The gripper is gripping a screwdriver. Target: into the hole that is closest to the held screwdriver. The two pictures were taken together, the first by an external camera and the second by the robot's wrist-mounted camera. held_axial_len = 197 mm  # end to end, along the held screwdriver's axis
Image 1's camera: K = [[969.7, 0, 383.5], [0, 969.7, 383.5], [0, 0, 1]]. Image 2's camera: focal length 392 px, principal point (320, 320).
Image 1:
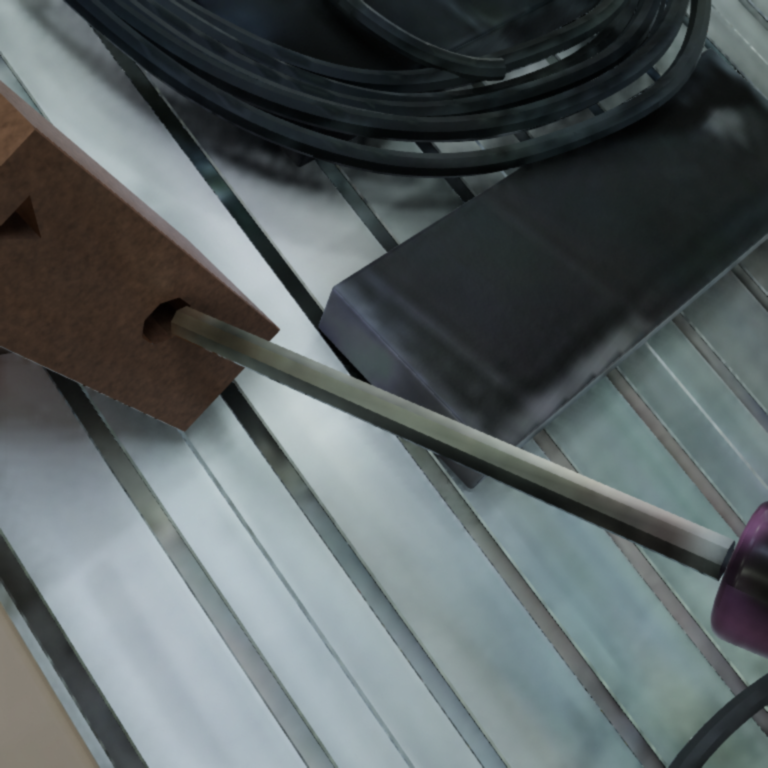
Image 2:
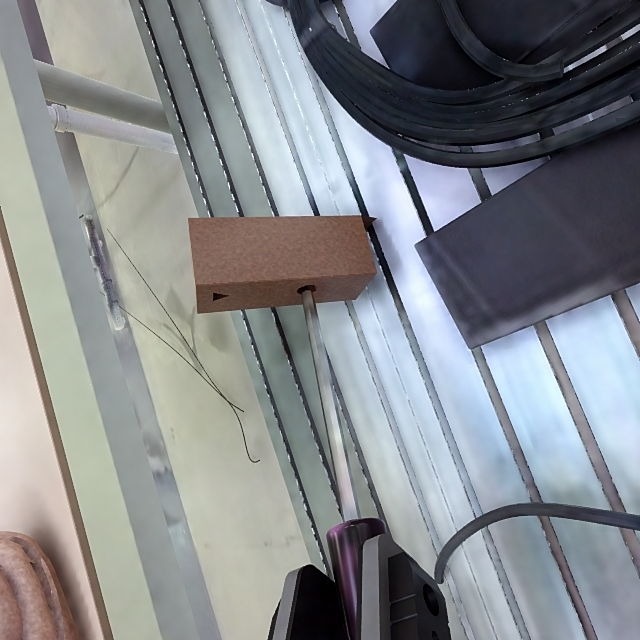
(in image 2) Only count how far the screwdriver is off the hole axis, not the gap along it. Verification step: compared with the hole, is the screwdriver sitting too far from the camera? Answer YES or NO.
NO
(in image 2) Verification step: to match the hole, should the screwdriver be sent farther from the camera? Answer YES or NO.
YES
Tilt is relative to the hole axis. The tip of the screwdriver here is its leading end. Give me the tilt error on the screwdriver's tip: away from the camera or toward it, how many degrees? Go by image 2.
Away from the camera, 19.0°
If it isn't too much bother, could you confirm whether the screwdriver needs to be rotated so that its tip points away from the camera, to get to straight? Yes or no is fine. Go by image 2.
No
